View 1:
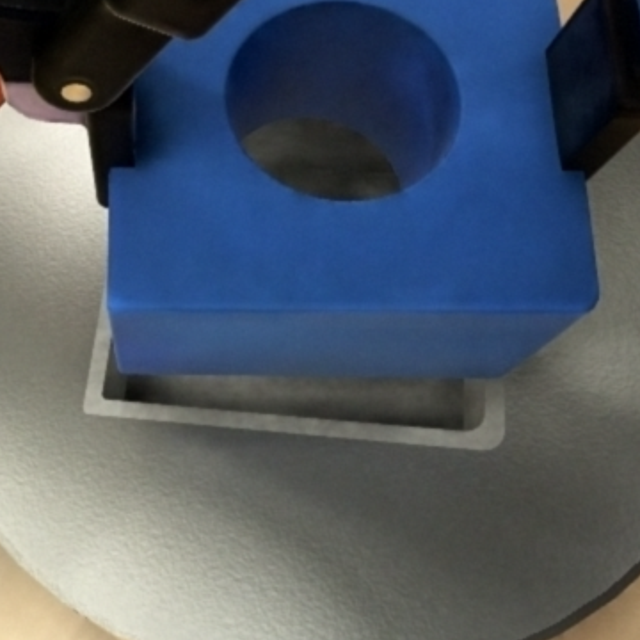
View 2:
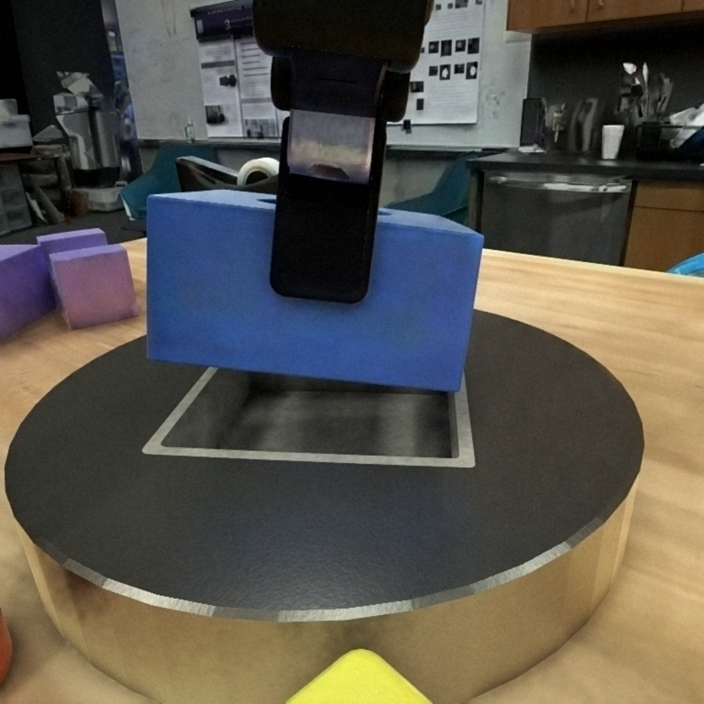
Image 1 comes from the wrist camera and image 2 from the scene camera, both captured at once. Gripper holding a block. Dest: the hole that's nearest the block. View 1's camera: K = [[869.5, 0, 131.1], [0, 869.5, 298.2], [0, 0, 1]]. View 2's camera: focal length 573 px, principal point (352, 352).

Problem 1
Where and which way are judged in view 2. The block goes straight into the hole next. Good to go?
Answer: No. Swing the block's rear end 8.7° to the left and 6.1° toward the viewer, pivoting on its leading end. Twist it 6.6° clockwise, as seen from its rear end. Move the block 3.3 mm to the right and 1.9 mm toward the viewer. Then guide it straight in.
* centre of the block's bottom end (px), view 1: (306, 198)
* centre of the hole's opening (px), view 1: (297, 250)
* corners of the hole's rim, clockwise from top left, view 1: (150, 109), (477, 115), (488, 433), (100, 399)
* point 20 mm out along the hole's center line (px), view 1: (299, 199)
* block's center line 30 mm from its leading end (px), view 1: (332, 121)
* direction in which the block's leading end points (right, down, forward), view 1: [0.04, 0.33, 0.94]
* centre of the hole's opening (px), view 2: (327, 383)
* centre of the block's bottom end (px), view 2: (313, 336)
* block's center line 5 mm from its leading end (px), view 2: (315, 320)
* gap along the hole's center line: 15.3 mm
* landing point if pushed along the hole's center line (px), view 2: (316, 381)
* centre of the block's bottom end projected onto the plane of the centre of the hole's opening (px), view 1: (304, 236)
